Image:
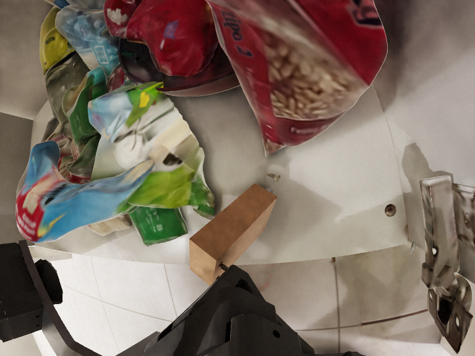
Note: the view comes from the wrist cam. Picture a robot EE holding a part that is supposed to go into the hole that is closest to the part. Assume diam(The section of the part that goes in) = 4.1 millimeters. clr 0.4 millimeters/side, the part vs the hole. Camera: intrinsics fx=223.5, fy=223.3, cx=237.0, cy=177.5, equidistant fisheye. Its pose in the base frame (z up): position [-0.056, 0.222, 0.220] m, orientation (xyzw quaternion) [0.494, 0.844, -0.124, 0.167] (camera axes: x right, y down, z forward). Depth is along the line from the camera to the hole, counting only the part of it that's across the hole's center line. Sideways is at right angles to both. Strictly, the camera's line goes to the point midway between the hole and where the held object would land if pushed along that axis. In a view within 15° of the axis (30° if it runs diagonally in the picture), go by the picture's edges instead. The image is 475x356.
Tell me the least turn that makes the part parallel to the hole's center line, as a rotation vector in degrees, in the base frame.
[-1, 0, 1]

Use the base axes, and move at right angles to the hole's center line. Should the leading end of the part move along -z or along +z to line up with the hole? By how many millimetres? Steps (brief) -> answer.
Move down in the image ≈ -0.1 mm, along [0.85, 0.00, 0.52]
Move farther from the camera ≈ 1.6 mm, along [0.52, 0.00, -0.85]
z: -0.1 × 0.52 + 1.6 × -0.85 = -1.4 mm
Answer: 1.4 mm -z

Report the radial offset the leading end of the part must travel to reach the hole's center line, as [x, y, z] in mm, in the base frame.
[0.8, 0.0, -1.5]

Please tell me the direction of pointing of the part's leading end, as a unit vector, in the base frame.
[-0.02, -1.00, -0.01]

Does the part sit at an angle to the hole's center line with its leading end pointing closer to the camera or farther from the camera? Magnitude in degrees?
Hard to tell from this view: somewhere between 9° closer and 33° farther. A closer look or another angle would help.
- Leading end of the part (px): (221, 264)
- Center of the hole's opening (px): (220, 264)
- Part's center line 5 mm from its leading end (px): (226, 269)
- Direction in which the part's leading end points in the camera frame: [-0.78, -0.50, 0.38]
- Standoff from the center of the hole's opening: 0.9 mm
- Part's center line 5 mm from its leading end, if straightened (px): (226, 268)
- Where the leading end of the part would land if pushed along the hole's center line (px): (220, 264)
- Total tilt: 1°
